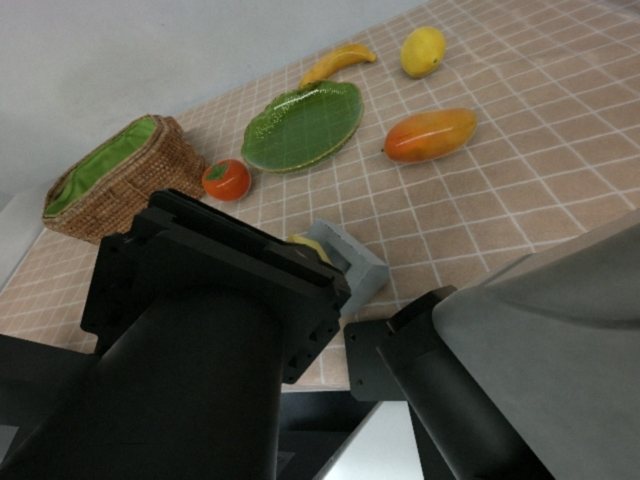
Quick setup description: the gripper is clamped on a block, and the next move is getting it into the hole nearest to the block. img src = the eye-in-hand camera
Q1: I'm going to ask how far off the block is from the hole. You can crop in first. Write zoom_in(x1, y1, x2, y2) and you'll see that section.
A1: zoom_in(270, 220, 370, 320)
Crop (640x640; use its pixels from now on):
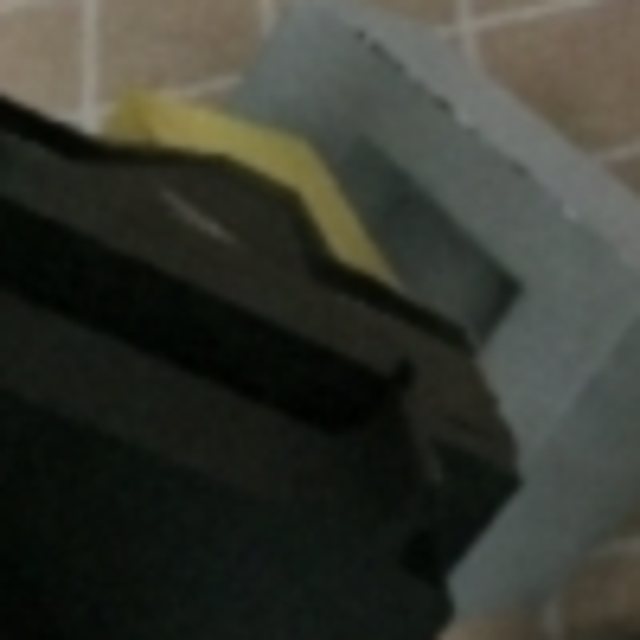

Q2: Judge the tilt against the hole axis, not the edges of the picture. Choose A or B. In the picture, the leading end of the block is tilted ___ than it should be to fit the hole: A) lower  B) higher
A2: A

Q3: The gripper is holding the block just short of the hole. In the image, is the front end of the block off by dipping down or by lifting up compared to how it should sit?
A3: down

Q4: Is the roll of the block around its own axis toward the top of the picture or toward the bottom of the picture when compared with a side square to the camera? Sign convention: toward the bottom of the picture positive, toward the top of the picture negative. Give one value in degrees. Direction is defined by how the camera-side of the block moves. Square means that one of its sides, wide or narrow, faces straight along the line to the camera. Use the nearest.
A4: 31

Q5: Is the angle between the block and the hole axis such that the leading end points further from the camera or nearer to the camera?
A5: Nearer

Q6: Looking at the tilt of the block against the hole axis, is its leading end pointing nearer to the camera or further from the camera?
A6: Nearer

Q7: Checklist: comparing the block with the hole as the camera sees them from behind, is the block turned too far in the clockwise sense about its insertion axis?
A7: Yes

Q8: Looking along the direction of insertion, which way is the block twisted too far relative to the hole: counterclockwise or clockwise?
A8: clockwise

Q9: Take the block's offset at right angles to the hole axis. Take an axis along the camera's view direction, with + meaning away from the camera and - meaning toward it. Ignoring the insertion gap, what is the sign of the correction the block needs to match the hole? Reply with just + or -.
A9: -

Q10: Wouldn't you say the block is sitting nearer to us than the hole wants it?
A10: No

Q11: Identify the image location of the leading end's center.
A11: [288, 296]

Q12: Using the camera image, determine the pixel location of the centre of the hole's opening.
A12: [372, 304]

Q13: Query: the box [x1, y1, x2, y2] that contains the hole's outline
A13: [238, 130, 530, 490]

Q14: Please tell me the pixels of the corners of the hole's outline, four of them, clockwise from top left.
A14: [360, 130], [530, 286], [385, 490], [238, 320]

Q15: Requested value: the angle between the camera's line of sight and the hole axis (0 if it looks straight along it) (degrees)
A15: 36°

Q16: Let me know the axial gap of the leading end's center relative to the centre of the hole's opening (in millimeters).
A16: 13.2 mm

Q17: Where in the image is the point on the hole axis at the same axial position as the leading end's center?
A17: [320, 302]

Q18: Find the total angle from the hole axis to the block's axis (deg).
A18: 15°
